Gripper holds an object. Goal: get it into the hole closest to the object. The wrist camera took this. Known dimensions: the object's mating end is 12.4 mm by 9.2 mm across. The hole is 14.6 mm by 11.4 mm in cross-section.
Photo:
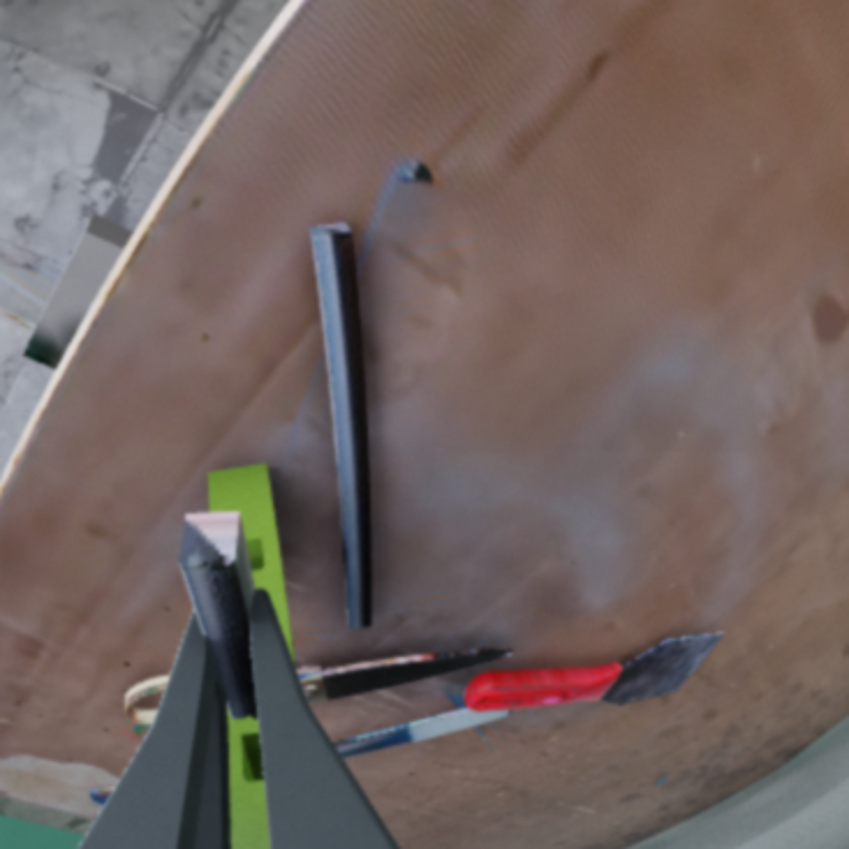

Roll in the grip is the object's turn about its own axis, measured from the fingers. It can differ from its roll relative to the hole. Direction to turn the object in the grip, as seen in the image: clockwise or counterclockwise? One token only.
counterclockwise

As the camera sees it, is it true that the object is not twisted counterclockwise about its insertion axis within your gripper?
Yes

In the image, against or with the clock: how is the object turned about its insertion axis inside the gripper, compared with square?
with the clock

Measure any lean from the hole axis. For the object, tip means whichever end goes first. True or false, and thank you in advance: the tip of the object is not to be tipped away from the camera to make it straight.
True

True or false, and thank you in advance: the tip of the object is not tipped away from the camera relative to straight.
False

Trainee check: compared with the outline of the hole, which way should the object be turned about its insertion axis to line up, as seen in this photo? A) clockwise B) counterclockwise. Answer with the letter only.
B

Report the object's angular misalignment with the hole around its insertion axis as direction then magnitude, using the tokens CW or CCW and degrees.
CW 8
